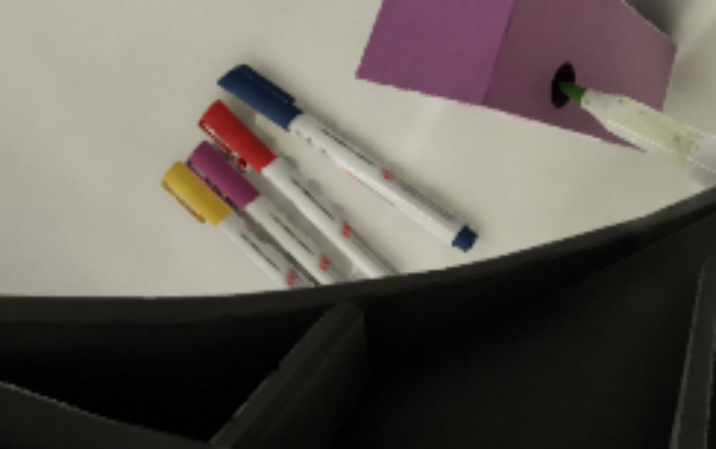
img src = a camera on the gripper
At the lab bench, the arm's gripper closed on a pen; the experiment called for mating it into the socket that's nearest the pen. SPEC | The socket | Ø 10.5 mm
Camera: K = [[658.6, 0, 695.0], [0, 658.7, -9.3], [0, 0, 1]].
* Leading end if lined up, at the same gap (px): [565, 85]
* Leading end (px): [560, 84]
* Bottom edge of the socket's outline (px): [557, 108]
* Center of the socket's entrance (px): [563, 85]
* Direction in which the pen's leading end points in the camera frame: [-0.87, -0.36, 0.35]
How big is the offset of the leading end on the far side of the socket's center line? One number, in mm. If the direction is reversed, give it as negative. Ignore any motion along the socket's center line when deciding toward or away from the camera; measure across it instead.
-2.4
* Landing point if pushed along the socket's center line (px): [558, 84]
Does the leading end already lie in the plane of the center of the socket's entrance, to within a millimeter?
Yes
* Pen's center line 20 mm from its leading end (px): [635, 122]
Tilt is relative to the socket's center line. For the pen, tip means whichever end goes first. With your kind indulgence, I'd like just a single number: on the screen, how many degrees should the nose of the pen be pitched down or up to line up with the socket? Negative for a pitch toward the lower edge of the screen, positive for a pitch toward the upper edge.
-13°
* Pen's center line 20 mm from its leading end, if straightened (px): [641, 101]
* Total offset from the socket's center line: 2.4 mm
